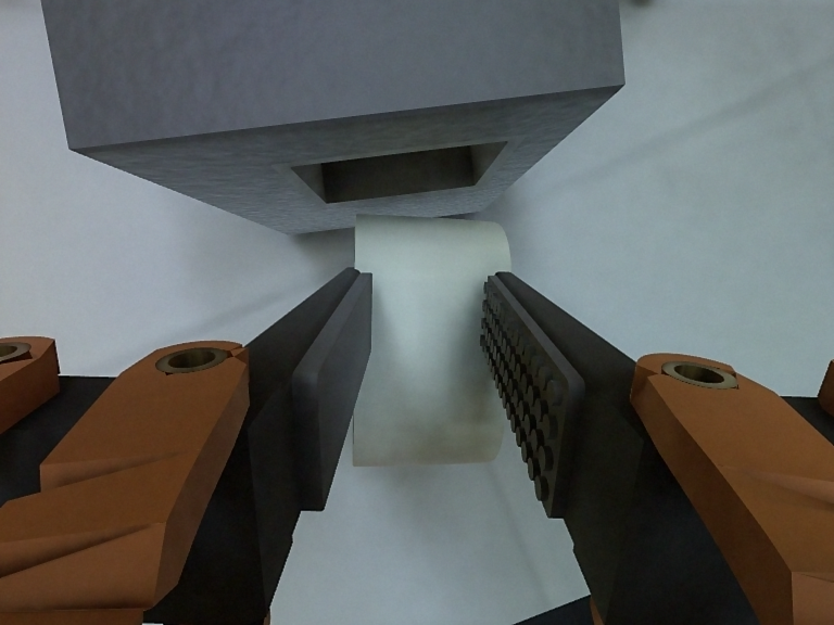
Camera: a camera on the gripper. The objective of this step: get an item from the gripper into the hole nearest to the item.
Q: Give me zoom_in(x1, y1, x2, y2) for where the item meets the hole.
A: zoom_in(250, 10, 750, 510)
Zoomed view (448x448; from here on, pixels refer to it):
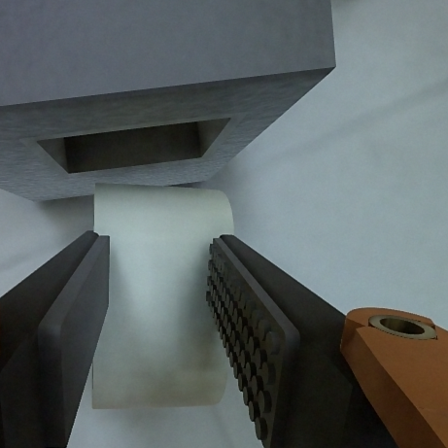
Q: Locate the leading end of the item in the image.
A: (157, 186)
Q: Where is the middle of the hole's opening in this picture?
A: (134, 150)
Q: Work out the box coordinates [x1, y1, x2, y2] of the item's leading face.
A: [94, 180, 222, 191]
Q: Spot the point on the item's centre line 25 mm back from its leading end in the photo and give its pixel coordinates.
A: (155, 260)
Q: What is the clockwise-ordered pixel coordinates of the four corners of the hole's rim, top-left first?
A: (34, 140), (232, 116), (201, 157), (68, 174)
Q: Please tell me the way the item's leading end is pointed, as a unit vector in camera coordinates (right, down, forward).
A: [0.03, -1.00, -0.09]
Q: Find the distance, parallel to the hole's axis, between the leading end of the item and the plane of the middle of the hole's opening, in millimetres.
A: 6.8 mm
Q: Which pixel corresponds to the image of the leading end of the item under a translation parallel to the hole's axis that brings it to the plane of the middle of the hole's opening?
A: (154, 166)
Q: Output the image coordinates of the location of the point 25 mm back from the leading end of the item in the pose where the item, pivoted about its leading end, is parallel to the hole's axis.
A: (166, 259)
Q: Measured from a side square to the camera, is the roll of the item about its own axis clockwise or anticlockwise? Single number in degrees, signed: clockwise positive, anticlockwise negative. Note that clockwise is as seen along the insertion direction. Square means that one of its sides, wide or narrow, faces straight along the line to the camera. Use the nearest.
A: 10
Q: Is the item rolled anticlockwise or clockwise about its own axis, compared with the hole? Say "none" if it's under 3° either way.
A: Clockwise
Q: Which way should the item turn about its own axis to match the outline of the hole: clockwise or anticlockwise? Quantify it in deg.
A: 7° anticlockwise
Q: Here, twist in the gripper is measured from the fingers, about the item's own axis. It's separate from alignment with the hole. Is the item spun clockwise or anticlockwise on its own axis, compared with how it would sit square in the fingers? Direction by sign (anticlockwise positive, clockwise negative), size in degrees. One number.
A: -9
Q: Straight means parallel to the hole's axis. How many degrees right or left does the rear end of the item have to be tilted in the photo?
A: 9° right.
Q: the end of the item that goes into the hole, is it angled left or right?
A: right
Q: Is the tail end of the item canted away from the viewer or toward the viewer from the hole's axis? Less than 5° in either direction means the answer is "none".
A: none
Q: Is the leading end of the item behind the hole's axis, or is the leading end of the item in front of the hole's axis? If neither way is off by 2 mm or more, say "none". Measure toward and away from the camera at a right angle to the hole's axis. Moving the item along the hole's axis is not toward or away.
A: Behind
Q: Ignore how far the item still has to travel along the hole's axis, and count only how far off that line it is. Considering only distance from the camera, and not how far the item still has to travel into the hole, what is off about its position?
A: It is too far from the camera
